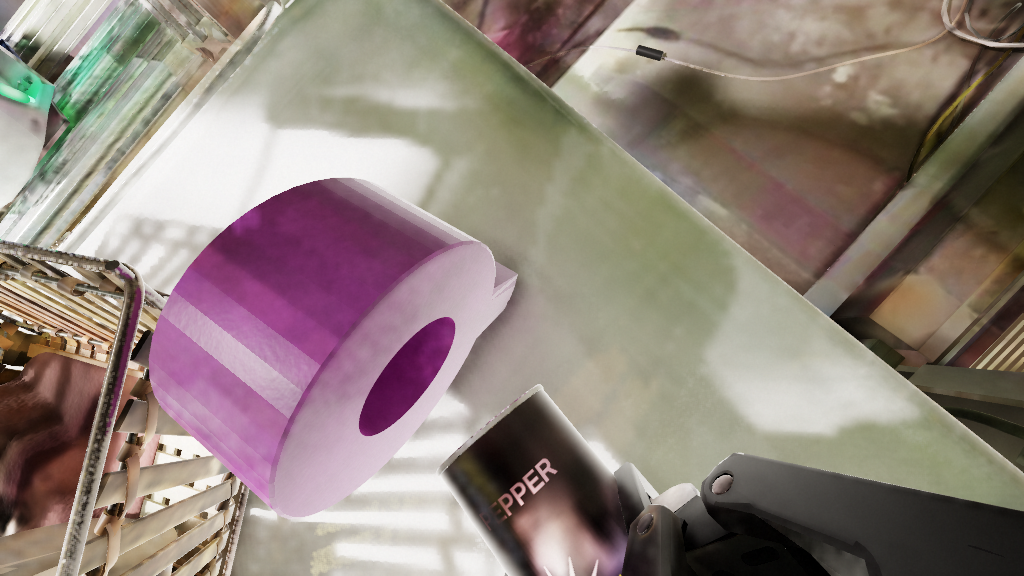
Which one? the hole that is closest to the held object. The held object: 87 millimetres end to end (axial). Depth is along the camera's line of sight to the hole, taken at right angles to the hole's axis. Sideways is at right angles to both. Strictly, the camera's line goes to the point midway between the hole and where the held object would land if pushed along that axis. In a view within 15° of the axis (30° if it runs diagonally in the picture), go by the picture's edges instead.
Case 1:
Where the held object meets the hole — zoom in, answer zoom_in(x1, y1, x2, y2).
zoom_in(200, 76, 700, 576)
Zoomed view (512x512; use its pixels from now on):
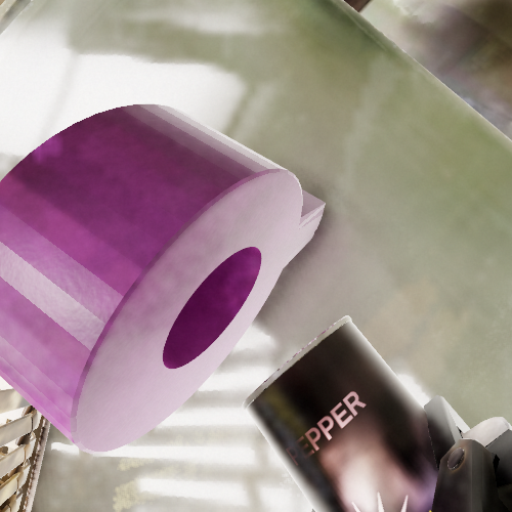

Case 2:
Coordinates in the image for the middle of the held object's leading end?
(297, 358)

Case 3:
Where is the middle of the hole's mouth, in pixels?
(218, 306)

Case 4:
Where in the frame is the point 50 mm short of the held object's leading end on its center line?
(405, 502)

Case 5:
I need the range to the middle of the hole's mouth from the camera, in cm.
13.1 cm

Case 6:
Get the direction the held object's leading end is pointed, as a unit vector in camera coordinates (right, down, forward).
[-0.63, -0.72, 0.29]

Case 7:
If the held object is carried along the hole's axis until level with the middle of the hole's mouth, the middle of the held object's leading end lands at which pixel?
(228, 310)

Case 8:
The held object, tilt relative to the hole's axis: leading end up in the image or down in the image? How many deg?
up, 18°

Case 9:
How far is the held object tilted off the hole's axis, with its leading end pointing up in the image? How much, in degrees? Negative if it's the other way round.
18

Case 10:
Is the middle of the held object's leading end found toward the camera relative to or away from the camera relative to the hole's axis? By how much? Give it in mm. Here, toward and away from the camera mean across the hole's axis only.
away, 11.3 mm
